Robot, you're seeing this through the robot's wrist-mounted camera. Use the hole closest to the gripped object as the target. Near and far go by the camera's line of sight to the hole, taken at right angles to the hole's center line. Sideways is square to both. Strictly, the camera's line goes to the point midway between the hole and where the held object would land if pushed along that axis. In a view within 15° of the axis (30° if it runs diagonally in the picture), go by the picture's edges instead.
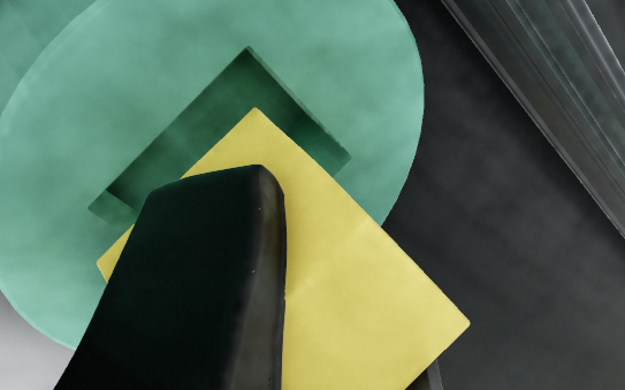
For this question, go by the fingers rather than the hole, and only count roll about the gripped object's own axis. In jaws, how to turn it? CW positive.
-4°

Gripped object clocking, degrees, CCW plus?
-4°

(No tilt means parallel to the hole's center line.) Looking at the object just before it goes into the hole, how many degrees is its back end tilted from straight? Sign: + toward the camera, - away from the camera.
+3°

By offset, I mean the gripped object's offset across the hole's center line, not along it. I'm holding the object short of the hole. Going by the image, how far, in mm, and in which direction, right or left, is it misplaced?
5.2 mm, left

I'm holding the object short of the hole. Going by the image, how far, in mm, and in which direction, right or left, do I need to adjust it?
5.2 mm, right

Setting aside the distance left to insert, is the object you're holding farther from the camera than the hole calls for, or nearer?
Farther
